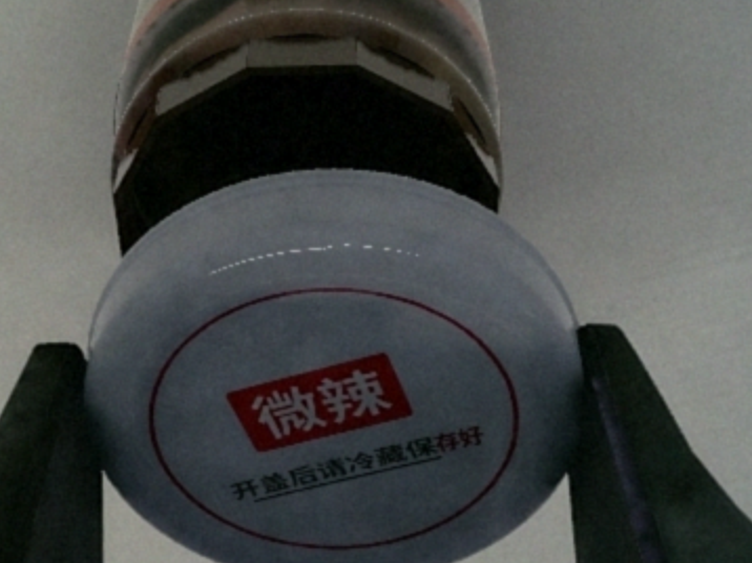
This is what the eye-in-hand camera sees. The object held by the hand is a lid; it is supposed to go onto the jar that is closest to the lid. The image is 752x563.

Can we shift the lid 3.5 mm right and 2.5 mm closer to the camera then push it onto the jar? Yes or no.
No. That move goes the wrong way. Move the lid 3.5 mm left and 2.5 mm closer to the camera. Then push it straight on.
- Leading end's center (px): (332, 369)
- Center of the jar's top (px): (306, 234)
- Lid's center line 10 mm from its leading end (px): (332, 425)
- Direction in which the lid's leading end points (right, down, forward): [0.04, -0.63, 0.78]
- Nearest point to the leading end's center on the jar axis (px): (305, 354)
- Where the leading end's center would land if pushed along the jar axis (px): (330, 248)
